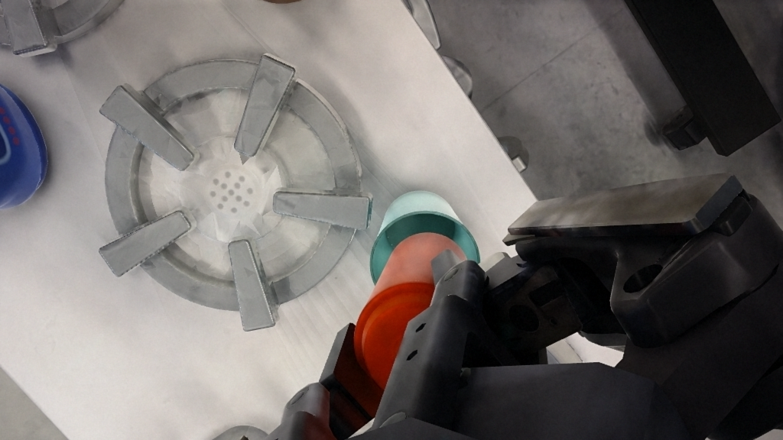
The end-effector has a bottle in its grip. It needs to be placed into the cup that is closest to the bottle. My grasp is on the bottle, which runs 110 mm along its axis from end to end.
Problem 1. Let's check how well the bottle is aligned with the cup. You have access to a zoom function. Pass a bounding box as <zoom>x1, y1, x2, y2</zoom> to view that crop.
<zoom>280, 160, 510, 390</zoom>
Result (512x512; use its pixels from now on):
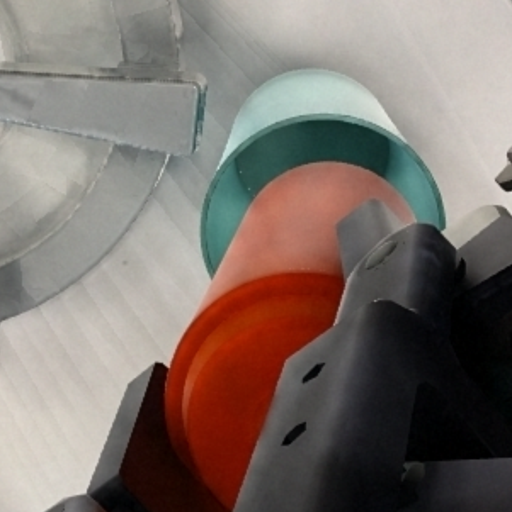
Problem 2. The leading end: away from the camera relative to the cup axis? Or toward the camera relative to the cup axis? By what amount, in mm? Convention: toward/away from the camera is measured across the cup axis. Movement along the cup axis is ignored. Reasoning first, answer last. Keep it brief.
Leading end at [329, 250], cup at [322, 233]
Gap along the axis ≈ 11.0 mm
Pushed straight in, it lands at [327, 232]
Its miss has a component of 0.5 px toward the camera
Scale that way ≈ 4.97 px/mm
Offset = 0.5 / 4.97 = 0.1 mm
Answer: 0.1 mm toward
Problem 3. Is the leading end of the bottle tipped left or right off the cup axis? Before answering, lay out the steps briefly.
Leading end at [329, 250]
50 mm back along its center line: [317, 329]
If it were straight, that would be at [345, 357]
The difference has a component of 24.3 px left
At about 6.79 px/mm, that's 24.3 / 6.79 = 3.6 mm
Its tail end leans asin(3.6 / 50) = 4° that way, so its leading end points right
Answer: right
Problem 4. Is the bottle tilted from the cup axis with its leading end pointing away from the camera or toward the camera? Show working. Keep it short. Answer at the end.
If it were straight, the bottle would be seen about 19° from end-on
It's seen about 14° from end-on
Its tail end leans 19 - 14 = 5° toward the camera, so its leading end points away from the camera
Answer: away
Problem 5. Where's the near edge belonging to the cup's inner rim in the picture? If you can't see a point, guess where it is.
[306, 120]
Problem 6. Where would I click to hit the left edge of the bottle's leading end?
[239, 261]
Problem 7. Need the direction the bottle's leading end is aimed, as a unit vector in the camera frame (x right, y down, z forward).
[0.10, -0.15, 0.98]
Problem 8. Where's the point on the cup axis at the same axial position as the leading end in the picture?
[325, 251]
